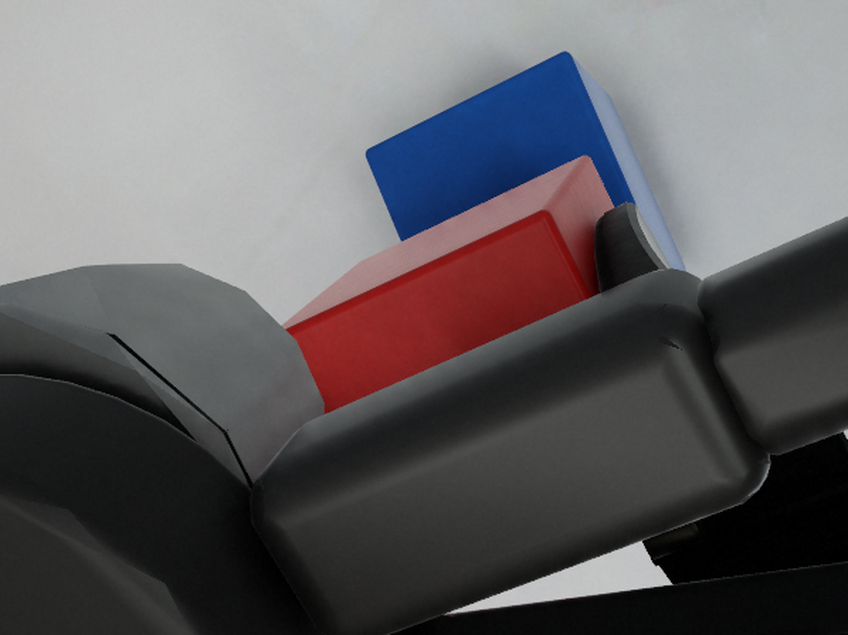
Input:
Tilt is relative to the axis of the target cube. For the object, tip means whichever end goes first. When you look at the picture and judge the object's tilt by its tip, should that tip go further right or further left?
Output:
The tip should go further right.
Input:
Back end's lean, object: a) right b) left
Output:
a
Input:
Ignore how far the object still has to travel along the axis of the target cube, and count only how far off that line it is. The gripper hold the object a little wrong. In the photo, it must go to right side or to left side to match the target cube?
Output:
Left side
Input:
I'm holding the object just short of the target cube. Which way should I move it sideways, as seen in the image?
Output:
Left.
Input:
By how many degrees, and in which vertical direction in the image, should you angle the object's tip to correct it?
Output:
17° down
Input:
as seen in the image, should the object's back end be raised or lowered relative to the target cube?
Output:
it should be raised.
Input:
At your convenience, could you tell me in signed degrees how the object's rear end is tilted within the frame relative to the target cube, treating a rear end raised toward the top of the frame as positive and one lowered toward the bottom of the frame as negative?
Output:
-17°
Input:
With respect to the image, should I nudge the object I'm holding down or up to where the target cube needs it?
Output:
up
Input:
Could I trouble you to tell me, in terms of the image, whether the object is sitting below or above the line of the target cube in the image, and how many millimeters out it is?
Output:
Below, 24 mm
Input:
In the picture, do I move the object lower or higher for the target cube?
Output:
Move it higher in the picture.
